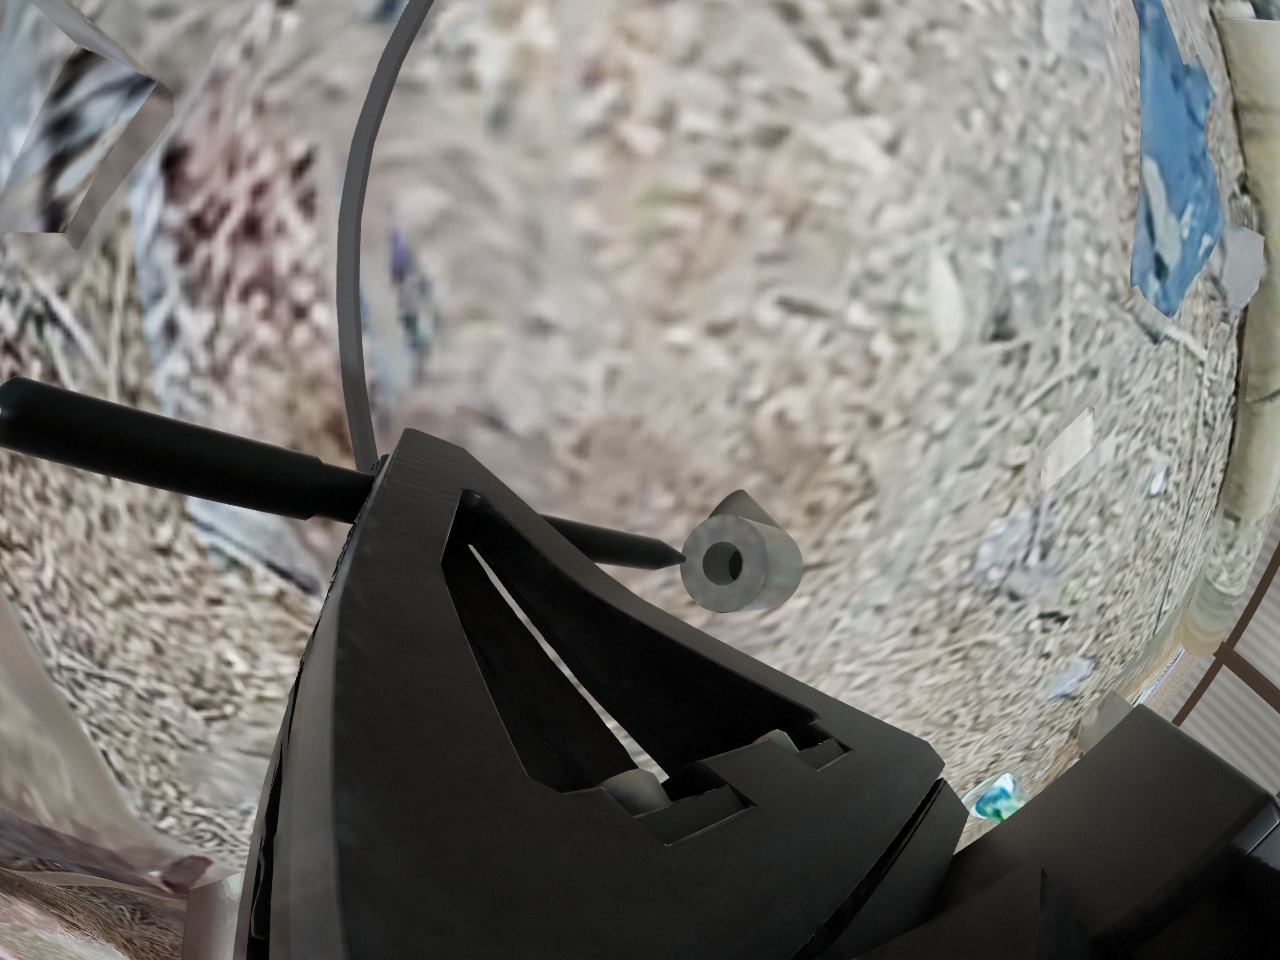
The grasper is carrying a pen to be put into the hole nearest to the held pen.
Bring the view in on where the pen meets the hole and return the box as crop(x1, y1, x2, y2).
crop(560, 450, 760, 650)
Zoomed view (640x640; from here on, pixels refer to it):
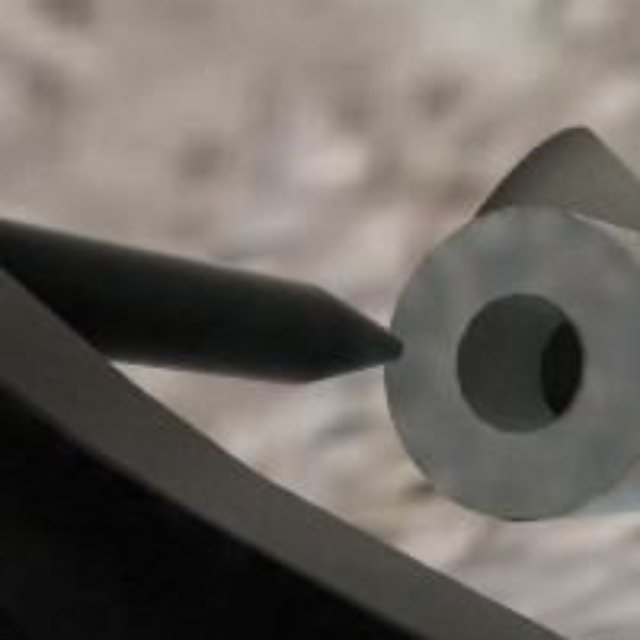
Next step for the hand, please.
Tilt the pen's back end 5 deg toward the camera, pivoting on its leading end. Then slide it straight in.
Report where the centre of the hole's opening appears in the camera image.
(518,363)
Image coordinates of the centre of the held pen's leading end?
(404,350)
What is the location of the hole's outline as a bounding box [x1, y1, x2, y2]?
[456, 293, 583, 433]
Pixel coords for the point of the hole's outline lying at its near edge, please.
(584,369)
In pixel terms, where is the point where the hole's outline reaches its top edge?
(526,292)
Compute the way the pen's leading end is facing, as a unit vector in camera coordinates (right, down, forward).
[0.61, 0.20, 0.76]
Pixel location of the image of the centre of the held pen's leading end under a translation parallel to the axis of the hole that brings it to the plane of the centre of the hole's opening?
(518,362)
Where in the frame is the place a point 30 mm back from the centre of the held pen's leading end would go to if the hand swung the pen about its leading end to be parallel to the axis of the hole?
(173,323)
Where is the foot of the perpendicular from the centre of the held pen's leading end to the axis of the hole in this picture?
(405,351)
